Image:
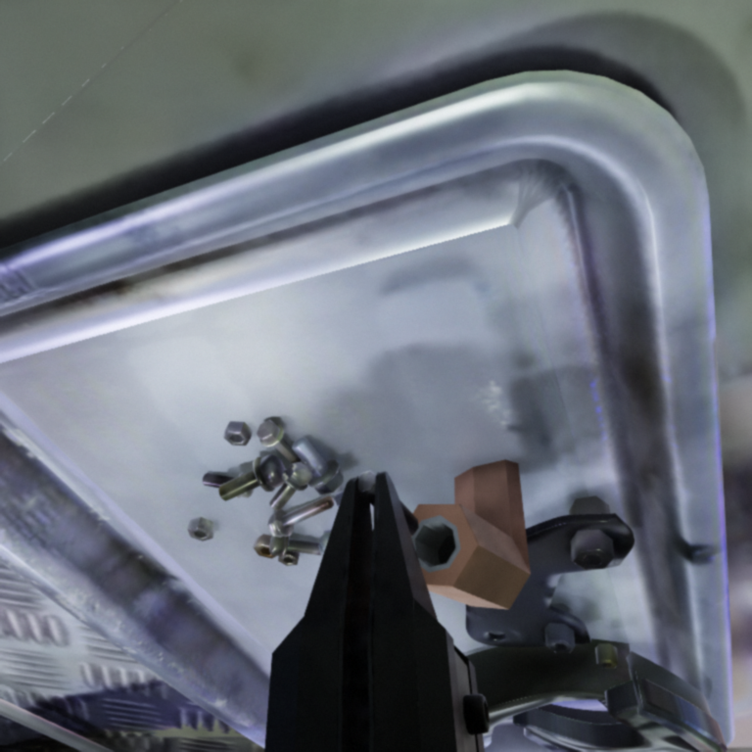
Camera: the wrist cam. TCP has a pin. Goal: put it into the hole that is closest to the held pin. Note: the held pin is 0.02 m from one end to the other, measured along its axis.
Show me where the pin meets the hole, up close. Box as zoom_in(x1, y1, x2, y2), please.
zoom_in(320, 460, 460, 600)
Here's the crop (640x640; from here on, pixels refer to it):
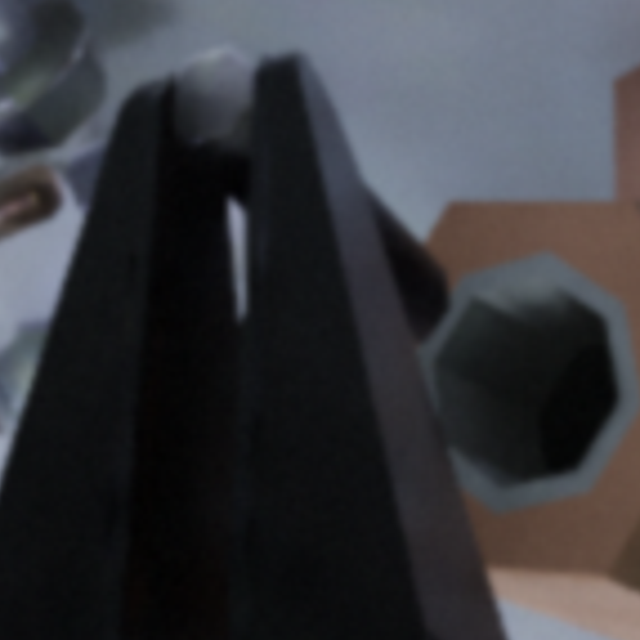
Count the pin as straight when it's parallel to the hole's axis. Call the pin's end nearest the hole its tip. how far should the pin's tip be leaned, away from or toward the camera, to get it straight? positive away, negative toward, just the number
+5°
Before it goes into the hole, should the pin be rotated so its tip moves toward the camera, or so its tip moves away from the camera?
It should be rotated so its tip moves away from the camera.
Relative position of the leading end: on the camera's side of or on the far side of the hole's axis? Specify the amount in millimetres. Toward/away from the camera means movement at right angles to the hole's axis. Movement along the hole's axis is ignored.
Far side, 4 mm
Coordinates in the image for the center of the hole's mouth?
[523, 380]
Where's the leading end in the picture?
[406, 304]
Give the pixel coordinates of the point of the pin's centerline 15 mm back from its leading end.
[259, 150]
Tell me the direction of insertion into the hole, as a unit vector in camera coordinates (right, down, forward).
[0.49, 0.41, 0.77]
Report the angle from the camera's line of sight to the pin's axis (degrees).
37 deg
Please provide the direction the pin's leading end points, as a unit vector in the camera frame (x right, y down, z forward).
[0.45, 0.60, 0.66]
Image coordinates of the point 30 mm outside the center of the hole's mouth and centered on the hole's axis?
[194, 216]
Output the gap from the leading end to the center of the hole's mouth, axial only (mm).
5 mm
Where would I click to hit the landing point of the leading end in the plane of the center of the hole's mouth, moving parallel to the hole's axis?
[454, 328]
